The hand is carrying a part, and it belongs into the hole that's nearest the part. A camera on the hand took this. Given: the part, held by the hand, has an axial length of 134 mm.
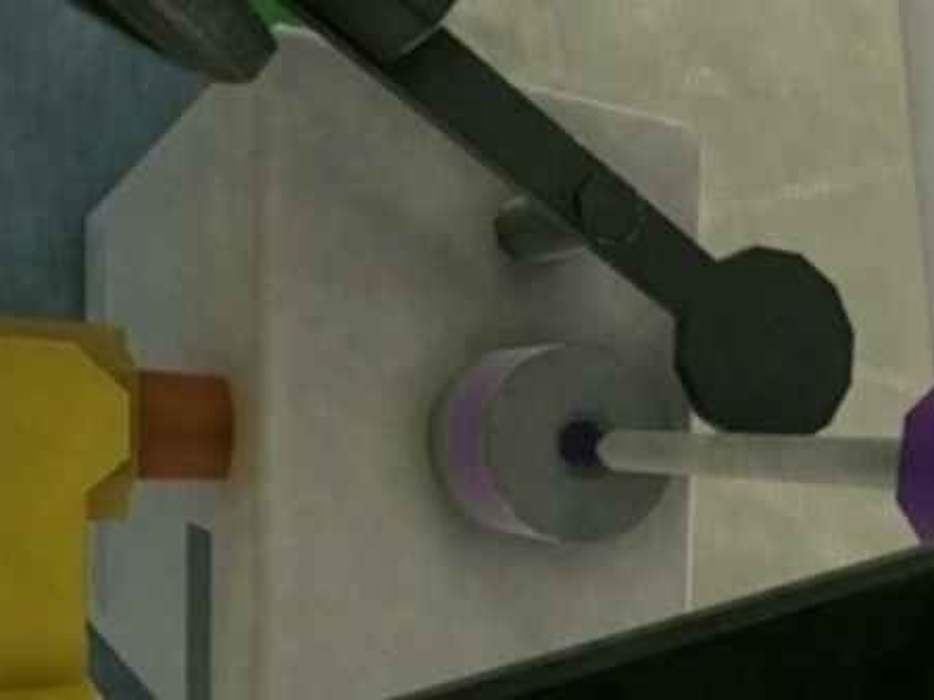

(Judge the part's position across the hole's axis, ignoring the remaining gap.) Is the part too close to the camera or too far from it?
Too close
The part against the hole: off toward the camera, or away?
toward the camera
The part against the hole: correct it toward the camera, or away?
away
